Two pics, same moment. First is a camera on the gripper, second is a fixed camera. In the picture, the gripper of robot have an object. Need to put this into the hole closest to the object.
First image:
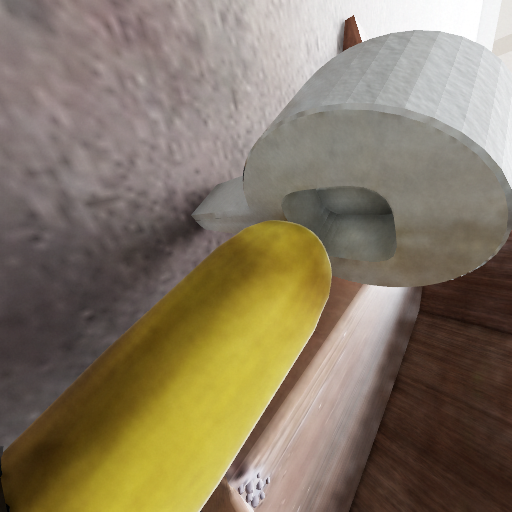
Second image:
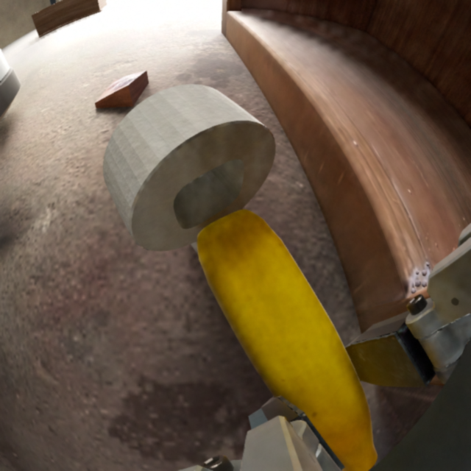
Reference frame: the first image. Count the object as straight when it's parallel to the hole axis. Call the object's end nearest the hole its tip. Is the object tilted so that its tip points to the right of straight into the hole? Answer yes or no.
yes
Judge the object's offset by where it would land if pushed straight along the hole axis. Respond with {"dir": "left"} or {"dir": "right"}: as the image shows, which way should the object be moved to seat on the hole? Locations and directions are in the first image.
{"dir": "right"}
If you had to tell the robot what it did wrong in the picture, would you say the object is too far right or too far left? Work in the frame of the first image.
I'd say it's too far left.
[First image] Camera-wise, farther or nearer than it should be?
Farther
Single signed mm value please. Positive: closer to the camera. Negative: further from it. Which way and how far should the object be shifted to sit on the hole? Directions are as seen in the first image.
3.0
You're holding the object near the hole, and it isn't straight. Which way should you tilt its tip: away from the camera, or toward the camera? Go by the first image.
toward
